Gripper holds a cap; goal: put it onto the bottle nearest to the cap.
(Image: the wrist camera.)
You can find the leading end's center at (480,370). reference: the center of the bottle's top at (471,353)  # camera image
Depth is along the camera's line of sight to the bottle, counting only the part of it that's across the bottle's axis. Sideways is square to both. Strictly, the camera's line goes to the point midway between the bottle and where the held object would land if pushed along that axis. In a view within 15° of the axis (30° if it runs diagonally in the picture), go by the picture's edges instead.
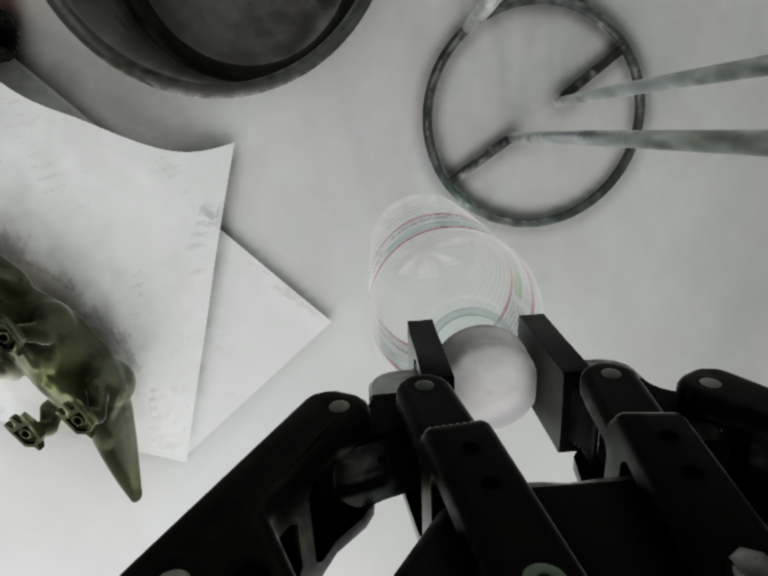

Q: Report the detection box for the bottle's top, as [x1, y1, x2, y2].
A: [424, 308, 517, 396]

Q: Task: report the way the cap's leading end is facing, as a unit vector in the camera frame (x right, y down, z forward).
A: [-0.06, -0.34, 0.94]

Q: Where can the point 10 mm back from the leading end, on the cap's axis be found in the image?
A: (488,388)

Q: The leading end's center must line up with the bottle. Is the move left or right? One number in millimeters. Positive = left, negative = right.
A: 1

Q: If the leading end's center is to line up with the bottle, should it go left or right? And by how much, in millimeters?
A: 1 mm left

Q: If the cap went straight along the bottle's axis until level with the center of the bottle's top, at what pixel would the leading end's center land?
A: (472,353)

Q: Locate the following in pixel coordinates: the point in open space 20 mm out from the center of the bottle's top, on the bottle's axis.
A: (483,381)

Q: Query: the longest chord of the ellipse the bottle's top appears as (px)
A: 95

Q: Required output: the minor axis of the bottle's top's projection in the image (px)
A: 86

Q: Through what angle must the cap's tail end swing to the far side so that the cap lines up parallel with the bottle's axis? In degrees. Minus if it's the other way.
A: -5

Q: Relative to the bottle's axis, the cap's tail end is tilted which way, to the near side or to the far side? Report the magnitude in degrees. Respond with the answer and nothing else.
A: 5 degrees to the far side

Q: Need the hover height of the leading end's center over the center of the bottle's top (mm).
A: 13

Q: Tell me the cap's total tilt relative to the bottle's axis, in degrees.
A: 5
